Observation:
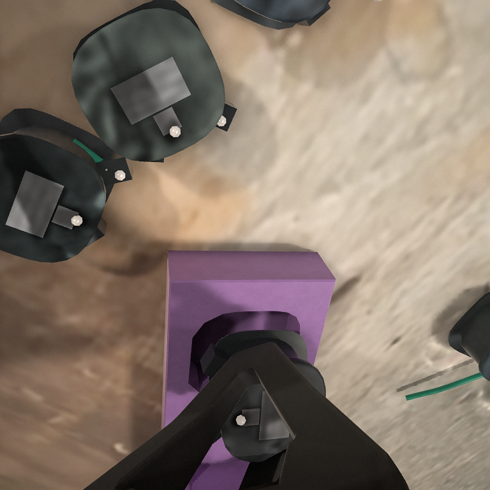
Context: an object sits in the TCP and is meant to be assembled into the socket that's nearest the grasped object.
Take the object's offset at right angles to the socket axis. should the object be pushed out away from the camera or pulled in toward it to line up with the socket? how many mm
pulled in toward the camera, 4.2 mm
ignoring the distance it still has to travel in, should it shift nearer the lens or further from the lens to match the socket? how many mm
nearer the lens, 4.2 mm
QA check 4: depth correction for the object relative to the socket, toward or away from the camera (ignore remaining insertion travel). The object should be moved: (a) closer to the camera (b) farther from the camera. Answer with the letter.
a
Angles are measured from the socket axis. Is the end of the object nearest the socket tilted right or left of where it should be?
left
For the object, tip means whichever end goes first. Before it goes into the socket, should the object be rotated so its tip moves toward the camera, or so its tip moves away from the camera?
It should be rotated so its tip moves toward the camera.
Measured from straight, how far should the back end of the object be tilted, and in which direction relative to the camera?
14°, away from the camera
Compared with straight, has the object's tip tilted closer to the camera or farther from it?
Farther from the camera.
